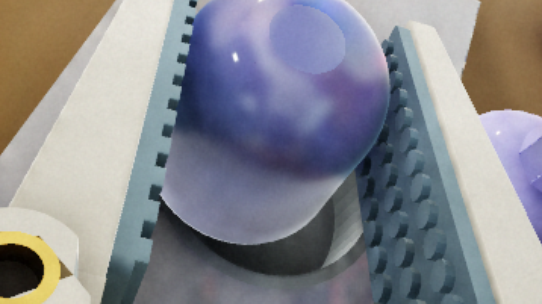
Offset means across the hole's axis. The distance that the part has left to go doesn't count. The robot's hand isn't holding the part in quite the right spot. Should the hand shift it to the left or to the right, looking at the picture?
It should shift it to the right.
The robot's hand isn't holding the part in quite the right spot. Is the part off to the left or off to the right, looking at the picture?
It's off to the left.
